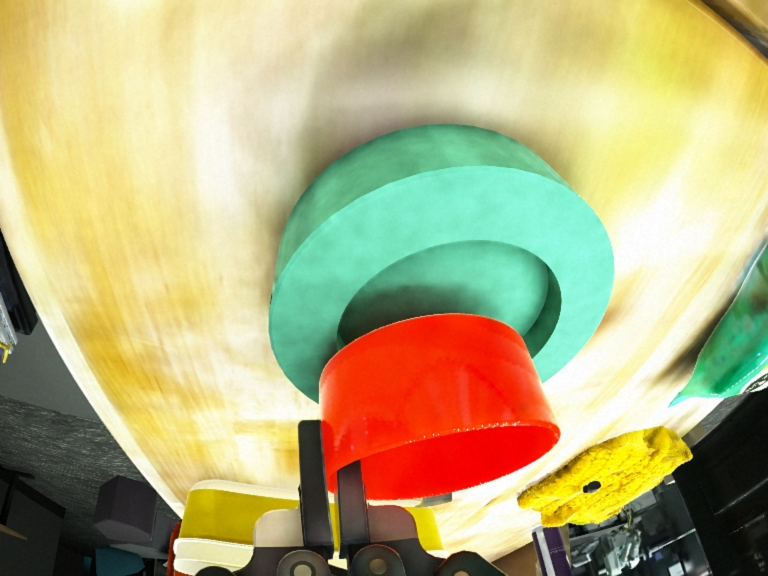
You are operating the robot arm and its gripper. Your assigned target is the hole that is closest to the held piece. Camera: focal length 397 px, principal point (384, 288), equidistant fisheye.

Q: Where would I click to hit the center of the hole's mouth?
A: (454, 336)

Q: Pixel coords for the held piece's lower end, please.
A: (424, 375)

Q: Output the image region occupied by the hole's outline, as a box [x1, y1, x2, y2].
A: [336, 239, 560, 400]

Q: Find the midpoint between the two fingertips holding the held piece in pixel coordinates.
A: (327, 437)

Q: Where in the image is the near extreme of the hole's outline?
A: (435, 245)

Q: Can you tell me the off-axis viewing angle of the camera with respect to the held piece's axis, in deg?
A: 62°

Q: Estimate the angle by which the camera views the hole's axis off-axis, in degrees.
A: 51°

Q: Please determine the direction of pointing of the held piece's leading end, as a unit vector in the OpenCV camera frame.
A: [-0.13, -0.74, 0.66]

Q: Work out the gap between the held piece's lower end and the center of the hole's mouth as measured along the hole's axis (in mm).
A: 5.5 mm

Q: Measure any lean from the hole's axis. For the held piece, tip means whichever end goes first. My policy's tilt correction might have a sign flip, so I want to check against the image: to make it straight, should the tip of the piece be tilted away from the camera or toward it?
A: The tip should be tilted away from the camera.

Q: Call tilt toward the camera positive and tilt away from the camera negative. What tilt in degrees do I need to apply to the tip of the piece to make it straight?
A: -7°

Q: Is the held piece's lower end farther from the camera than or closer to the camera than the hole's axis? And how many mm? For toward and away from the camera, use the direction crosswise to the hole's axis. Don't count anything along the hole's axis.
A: Farther, 9.4 mm

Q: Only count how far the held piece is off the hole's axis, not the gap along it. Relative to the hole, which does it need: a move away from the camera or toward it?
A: toward
